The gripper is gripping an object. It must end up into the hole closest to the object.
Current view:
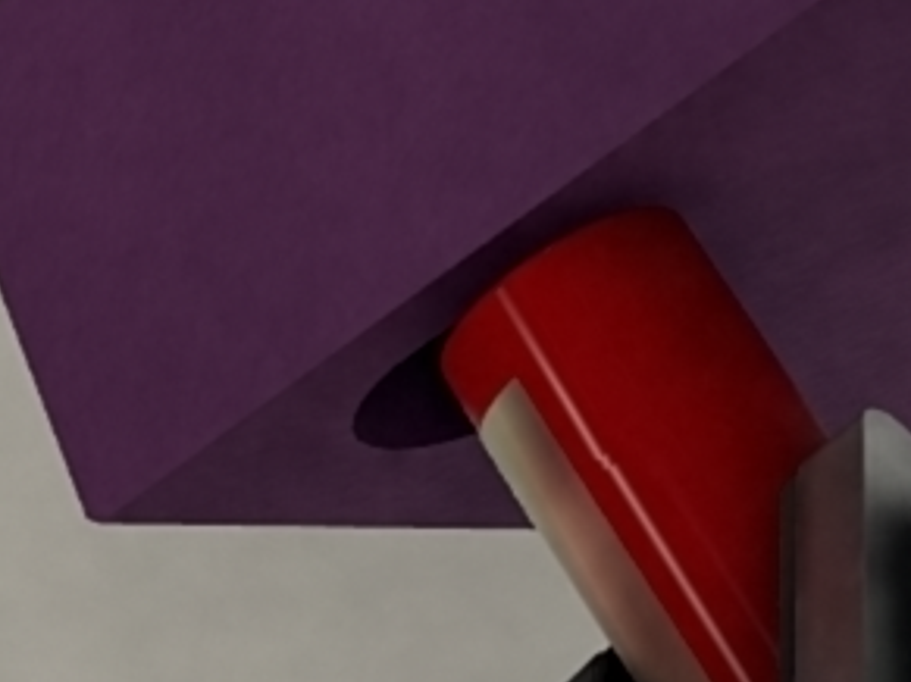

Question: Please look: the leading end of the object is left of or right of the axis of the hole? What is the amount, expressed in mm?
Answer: Right, 4.2 mm

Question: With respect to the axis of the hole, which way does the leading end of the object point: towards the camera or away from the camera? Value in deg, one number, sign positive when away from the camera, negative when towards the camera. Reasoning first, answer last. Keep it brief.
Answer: If it were straight, the object would be seen about 70° from end-on
It's seen about 71° from end-on
Its tail end leans 71 - 70 = 1° away from the camera, so its leading end points towards the camera
Final answer: -1

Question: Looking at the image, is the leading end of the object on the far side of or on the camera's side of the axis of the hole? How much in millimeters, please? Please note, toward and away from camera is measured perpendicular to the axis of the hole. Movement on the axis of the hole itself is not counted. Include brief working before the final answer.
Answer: Leading end at (561, 291), hole at (514, 360)
Gap along the axis ≈ 1.3 mm
Pushed straight in, it lands at (551, 271)
Its miss has a component of 62.5 px towards the camera
Scale that way ≈ 5.7 px/mm
Offset = 62.5 / 5.7 = 11.0 mm
Final answer: Camera's side, 11.0 mm

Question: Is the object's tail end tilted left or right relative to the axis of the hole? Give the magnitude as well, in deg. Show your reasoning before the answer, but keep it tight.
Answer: Leading end at (561, 291)
20 mm back along its center line: (749, 580)
If it were straight, that would be at (710, 603)
The difference has a component of 44.8 px right
At about 18.55 px/mm, that's 44.8 / 18.55 = 2.4 mm
Its tail end leans asin(2.4 / 20) = 7° that way, so its leading end points left
Final answer: Right, 7°
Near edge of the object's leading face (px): (541, 246)
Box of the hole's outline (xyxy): [352, 266, 669, 449]
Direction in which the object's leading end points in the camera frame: [-0.56, -0.73, 0.38]
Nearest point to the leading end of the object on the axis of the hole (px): (522, 378)
